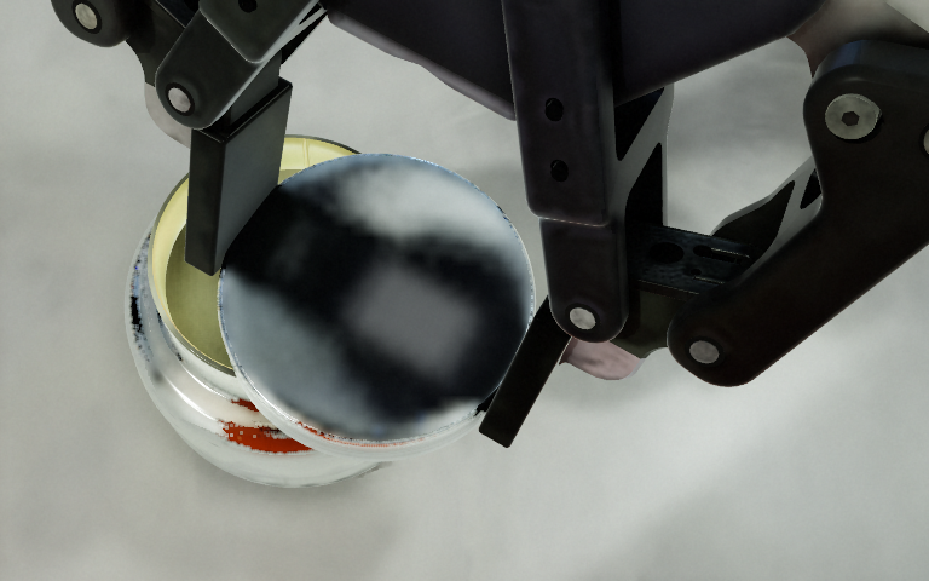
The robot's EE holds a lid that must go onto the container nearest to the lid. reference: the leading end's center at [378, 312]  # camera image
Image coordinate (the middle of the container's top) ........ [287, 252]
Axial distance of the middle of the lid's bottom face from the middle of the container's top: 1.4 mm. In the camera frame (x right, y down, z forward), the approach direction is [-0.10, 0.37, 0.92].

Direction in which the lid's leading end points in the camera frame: [-0.10, 0.38, 0.92]
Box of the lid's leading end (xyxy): [224, 180, 526, 462]
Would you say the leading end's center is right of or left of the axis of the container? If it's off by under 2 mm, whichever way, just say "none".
Right
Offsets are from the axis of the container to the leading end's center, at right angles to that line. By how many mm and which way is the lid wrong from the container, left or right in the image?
18.1 mm right
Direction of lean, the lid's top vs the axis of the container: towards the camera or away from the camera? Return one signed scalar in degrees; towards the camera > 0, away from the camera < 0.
-1
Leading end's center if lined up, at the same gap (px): [287, 249]
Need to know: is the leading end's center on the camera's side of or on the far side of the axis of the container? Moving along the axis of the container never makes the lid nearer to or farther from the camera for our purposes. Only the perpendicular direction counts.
Camera's side
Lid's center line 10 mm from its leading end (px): [379, 294]
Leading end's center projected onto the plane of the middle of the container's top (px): [378, 315]
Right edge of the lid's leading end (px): [526, 302]
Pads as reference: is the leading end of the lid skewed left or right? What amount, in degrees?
0°
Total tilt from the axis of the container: 1°
